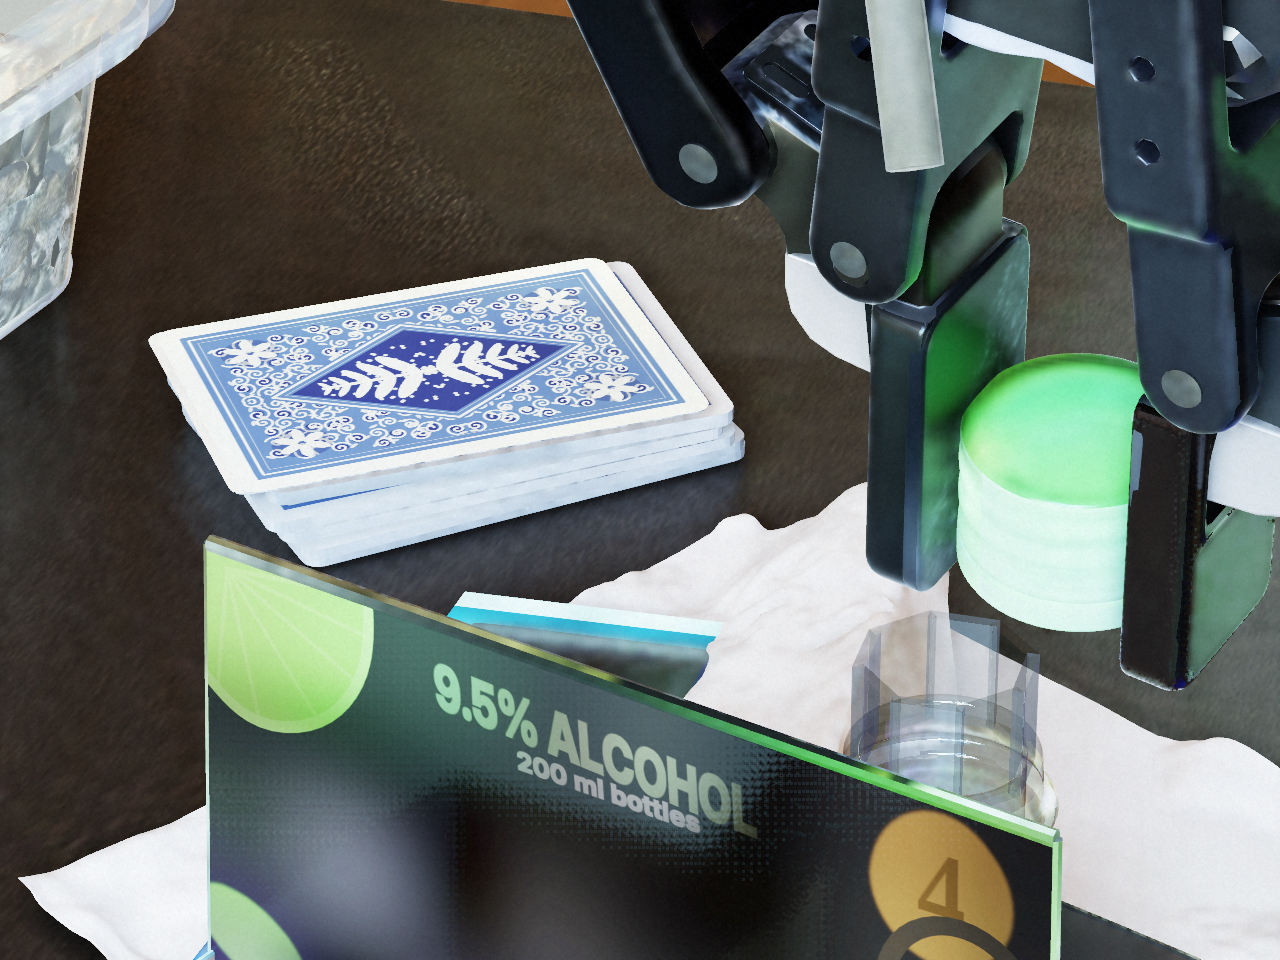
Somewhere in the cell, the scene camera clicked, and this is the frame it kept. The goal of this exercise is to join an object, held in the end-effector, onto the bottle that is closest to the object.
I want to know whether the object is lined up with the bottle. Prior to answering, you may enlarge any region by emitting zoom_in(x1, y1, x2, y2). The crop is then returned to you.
zoom_in(560, 190, 1280, 910)
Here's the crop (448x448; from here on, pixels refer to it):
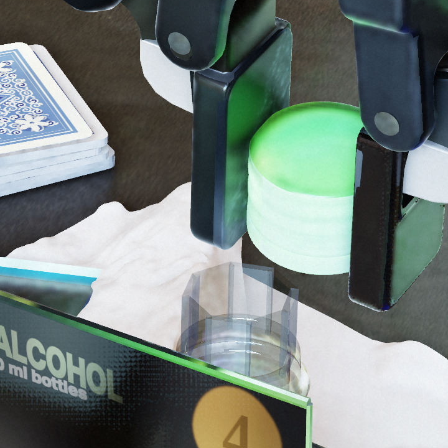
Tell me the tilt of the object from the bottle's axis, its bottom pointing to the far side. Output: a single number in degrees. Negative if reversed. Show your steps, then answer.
If it were straight, the object would be seen about 59° from end-on
It's seen about 48° from end-on
Its top leans 59 - 48 = 11° to the near side, so its bottom points to the far side
Answer: 11
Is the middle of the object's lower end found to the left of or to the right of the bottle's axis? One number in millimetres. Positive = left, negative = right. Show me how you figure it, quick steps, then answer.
Bottom at [321, 225], bottle at [240, 292]
Gap along the axis ≈ 14.1 mm
Pushed straight on, it lands at [318, 294]
Its miss has a component of 78.0 px right
Scale that way ≈ 5.73 px/mm
Offset = 78.0 / 5.73 = 13.6 mm
Answer: -13.6
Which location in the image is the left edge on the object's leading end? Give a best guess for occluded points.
[246, 222]
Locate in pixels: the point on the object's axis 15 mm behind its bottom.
[324, 159]
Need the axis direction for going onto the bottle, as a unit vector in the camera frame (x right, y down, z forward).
[0.01, 0.86, 0.51]
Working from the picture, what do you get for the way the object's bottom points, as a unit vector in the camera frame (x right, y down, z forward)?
[0.03, 0.76, 0.65]
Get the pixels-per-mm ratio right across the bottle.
5.7
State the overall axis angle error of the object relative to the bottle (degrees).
10 deg
